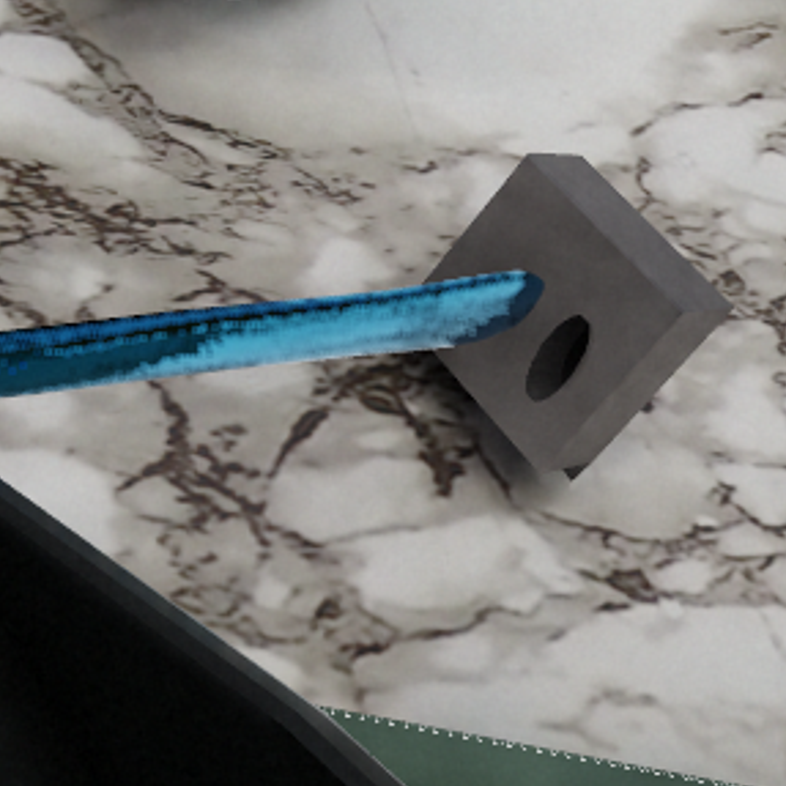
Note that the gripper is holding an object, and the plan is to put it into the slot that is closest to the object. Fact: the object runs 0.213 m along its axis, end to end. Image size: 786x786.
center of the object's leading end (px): [532, 301]
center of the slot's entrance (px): [557, 358]
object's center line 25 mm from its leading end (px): [435, 312]
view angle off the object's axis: 28 degrees
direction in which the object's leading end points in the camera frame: [0.64, 0.03, 0.76]

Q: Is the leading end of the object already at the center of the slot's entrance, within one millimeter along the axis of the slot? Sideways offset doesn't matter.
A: no
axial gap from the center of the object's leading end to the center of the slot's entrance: 15.0 mm
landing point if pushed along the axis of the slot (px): [584, 296]

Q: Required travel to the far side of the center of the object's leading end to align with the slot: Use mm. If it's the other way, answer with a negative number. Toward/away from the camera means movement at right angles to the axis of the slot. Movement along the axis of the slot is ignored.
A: 5.7

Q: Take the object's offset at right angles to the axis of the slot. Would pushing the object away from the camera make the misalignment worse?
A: No

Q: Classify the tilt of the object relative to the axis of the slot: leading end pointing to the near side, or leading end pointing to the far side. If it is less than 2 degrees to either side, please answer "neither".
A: neither

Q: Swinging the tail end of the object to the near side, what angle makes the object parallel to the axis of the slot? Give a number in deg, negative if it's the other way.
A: 0

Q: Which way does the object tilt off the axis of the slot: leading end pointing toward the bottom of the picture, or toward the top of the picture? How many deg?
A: 1 degree up

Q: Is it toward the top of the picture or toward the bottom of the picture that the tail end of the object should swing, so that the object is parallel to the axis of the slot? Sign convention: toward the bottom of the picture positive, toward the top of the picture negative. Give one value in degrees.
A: -1
